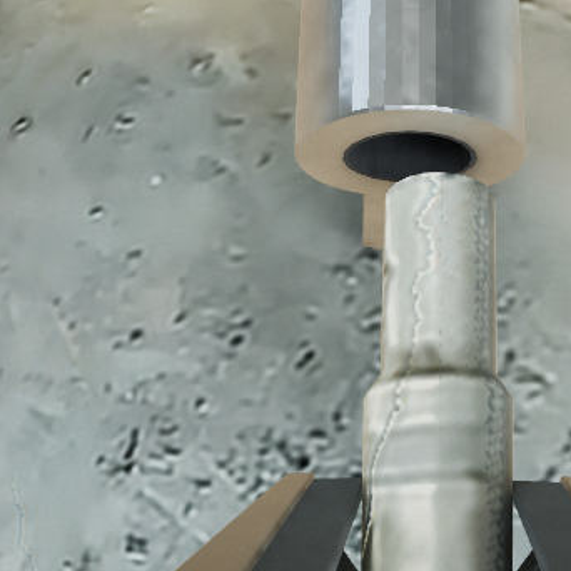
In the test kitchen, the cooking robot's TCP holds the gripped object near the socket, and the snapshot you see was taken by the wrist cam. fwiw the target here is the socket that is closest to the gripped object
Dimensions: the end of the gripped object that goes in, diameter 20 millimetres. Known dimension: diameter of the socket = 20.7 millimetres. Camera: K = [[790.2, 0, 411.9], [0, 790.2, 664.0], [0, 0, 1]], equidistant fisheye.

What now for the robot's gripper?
Swing the gripped object's tail end 7.2 degrees further from the camera, pivoting on its leading end. Move the gripped object 5 mm to the left and 3 mm further from the camera. Then guide it straight in.
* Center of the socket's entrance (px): (409, 158)
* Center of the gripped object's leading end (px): (439, 197)
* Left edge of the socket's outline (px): (348, 159)
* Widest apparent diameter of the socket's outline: 123 px
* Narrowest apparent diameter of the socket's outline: 47 px
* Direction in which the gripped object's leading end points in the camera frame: [0.01, -1.00, -0.09]
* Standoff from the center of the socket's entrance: 9 mm
